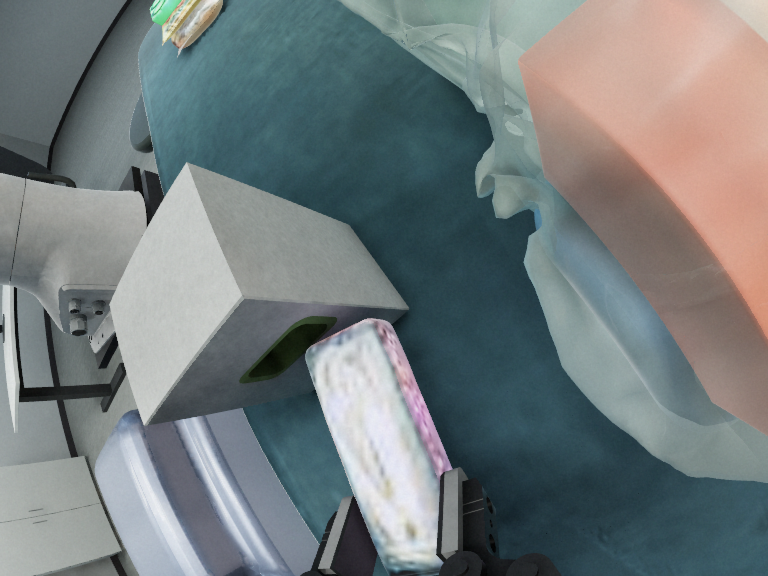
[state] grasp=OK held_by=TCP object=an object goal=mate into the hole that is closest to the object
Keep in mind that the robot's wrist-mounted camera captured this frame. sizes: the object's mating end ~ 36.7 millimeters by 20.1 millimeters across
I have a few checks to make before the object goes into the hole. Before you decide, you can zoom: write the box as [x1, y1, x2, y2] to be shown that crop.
[170, 106, 640, 576]
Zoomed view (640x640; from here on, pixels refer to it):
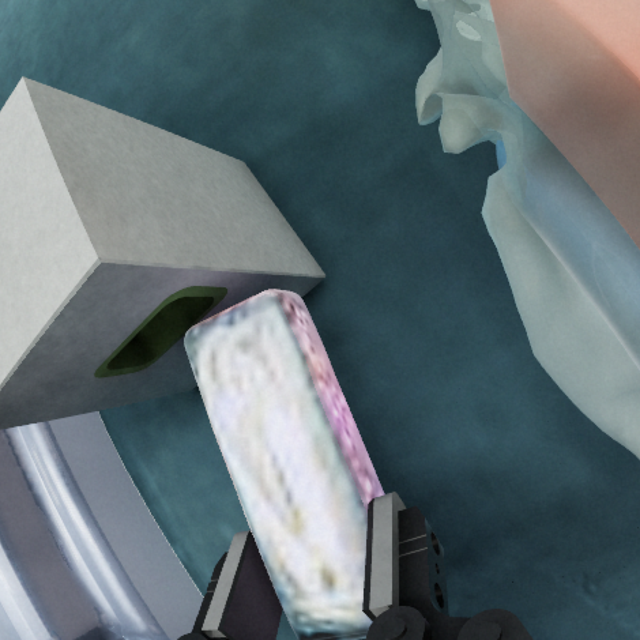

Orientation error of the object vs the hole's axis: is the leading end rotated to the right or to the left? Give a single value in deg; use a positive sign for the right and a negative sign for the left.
11

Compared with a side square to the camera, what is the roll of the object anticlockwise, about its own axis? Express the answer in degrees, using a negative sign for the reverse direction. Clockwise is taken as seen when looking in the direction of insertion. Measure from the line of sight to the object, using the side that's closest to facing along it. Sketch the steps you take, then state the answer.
Across its leading end, its midline runs from (195, 328) to (284, 286)
Square to the camera, that would run from (187, 326) to (289, 290)
So it's rolled about 25° anticlockwise
Answer: 25

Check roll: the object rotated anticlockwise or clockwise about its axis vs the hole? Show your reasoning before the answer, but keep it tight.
Across its leading end, its midline runs from (195, 328) to (284, 286)
Matched to the hole, that would run from (199, 328) to (281, 285)
So it's rolled about 7° clockwise
Answer: Clockwise

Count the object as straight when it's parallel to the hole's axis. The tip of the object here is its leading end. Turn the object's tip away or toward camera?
away

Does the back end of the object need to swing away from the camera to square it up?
No

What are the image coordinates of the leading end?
(238, 308)

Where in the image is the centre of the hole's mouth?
(159, 334)

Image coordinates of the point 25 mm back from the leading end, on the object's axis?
(268, 388)

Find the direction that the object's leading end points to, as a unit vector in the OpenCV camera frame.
[-0.36, -0.89, 0.28]

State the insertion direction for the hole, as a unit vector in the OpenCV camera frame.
[-0.54, -0.76, 0.35]

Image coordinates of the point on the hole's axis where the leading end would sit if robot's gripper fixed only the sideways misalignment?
(167, 350)

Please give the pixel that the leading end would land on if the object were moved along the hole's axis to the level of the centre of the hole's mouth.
(229, 293)

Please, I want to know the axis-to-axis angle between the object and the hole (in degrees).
13
